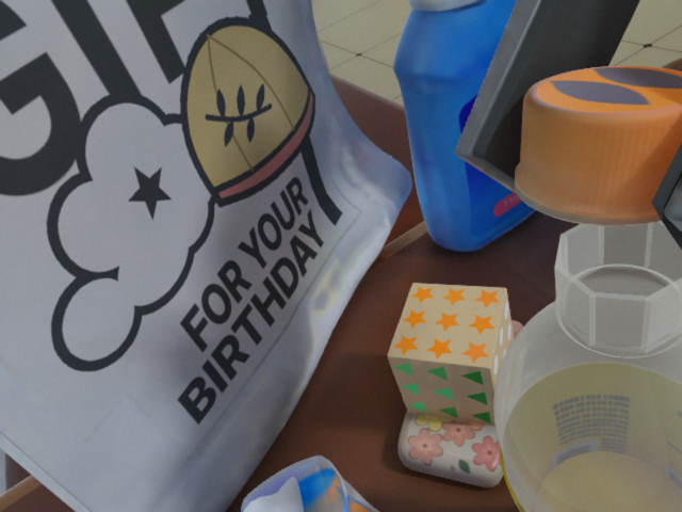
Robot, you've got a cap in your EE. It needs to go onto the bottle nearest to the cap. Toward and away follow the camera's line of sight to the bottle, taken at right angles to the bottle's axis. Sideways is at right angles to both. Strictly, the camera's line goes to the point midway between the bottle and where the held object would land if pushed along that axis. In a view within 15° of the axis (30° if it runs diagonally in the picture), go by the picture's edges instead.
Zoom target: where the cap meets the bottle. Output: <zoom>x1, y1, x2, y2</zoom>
<zoom>302, 0, 682, 380</zoom>
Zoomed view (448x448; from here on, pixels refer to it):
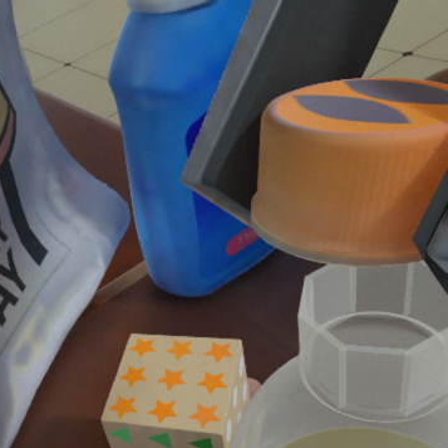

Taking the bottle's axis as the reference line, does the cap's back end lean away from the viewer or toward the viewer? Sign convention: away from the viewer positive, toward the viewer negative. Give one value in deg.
11

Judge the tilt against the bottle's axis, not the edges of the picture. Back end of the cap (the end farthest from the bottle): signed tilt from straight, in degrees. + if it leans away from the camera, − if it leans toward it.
11°

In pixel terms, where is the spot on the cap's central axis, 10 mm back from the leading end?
[360, 163]

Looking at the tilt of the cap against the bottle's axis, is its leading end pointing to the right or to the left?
left

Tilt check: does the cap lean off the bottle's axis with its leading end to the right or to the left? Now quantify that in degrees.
4° left

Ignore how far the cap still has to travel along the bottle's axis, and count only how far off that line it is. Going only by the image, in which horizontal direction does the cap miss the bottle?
Leftward

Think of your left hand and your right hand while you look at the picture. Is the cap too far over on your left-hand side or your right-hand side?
It's too far over on the left-hand side.

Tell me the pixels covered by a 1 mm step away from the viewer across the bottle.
3.8

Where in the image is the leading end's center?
[354, 219]

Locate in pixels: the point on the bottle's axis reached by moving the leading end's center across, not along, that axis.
[382, 225]

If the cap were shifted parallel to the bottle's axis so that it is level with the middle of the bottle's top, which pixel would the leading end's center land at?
[353, 291]

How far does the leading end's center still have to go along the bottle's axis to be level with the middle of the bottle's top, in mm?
16.6 mm

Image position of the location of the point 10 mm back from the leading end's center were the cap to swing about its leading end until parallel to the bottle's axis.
[355, 169]

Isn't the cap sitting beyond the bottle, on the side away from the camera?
Yes

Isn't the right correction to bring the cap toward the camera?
Yes

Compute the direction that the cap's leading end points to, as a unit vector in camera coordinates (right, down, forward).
[0.14, 0.84, 0.52]

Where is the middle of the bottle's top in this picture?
[378, 298]

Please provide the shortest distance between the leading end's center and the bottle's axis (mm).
4.6
